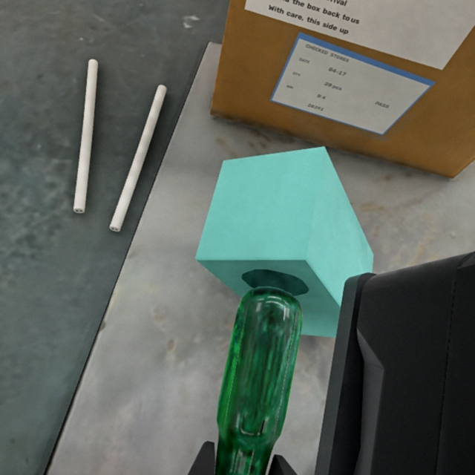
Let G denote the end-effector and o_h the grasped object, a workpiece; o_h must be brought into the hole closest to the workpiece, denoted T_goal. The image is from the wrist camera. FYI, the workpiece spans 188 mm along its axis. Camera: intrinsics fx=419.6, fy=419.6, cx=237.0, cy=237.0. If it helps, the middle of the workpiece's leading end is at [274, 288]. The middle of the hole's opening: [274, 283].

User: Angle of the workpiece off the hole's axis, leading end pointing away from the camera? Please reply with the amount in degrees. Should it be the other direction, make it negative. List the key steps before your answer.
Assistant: If it were straight, the workpiece would be seen about 70° from end-on
It's seen about 83° from end-on
Its back end leans 83 - 70 = 13° away from the camera, so its leading end points towards the camera
Answer: -13
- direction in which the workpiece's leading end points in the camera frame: [0.21, -0.95, 0.22]
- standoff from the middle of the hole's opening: 2.5 mm
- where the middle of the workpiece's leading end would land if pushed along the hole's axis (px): [275, 282]
